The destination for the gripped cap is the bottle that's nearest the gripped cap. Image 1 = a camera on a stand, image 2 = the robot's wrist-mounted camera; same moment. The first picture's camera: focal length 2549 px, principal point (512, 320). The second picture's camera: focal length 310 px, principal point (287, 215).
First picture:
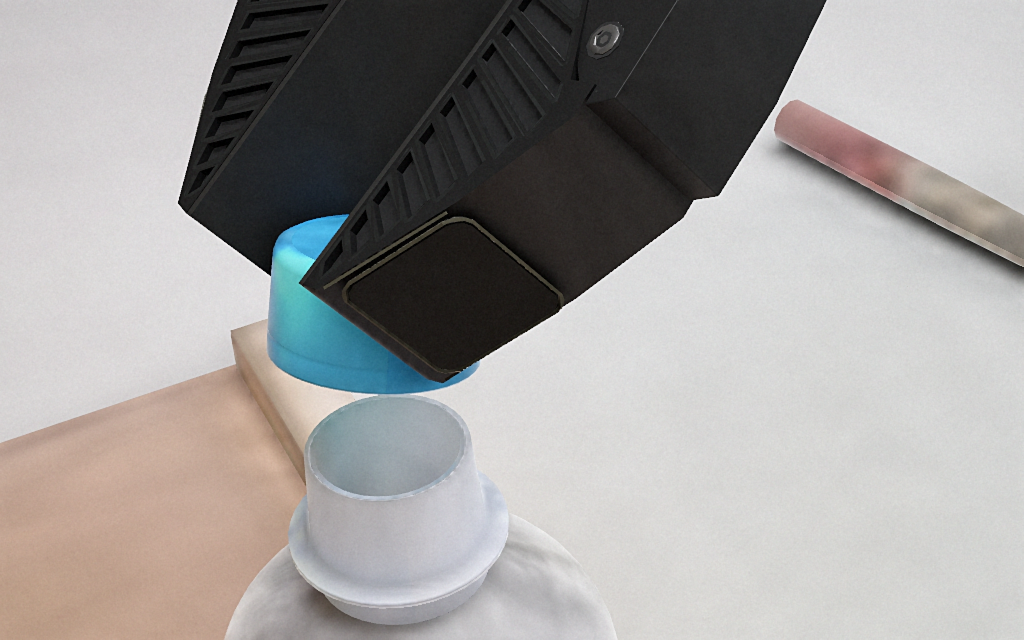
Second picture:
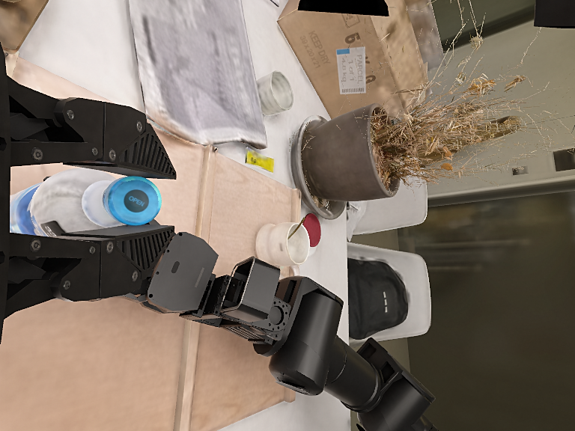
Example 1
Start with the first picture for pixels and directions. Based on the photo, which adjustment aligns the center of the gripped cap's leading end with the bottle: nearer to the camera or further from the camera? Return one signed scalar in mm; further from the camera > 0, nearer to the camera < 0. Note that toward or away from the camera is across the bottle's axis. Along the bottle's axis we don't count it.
-1.9

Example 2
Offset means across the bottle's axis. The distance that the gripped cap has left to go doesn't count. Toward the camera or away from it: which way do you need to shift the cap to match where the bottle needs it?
Toward

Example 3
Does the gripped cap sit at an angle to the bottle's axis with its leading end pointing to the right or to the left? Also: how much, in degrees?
left, 11 degrees

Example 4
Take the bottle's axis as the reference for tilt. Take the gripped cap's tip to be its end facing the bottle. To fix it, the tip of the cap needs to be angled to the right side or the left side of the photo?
It needs to be angled to the right side.

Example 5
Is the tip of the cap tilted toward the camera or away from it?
toward

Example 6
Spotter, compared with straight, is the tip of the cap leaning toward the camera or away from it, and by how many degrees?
Toward the camera, 17°
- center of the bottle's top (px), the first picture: (387, 447)
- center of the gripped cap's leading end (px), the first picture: (373, 355)
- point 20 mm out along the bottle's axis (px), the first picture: (372, 341)
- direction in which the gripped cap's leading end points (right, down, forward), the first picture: [-0.07, 0.94, 0.34]
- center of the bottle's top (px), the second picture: (119, 200)
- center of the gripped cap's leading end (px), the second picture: (130, 200)
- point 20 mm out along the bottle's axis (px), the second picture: (135, 196)
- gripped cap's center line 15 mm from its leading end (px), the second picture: (135, 200)
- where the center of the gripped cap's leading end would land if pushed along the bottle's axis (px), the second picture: (118, 203)
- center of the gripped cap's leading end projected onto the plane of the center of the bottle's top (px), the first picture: (385, 439)

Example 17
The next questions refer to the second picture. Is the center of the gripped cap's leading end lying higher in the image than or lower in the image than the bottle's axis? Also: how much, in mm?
lower, 1.4 mm
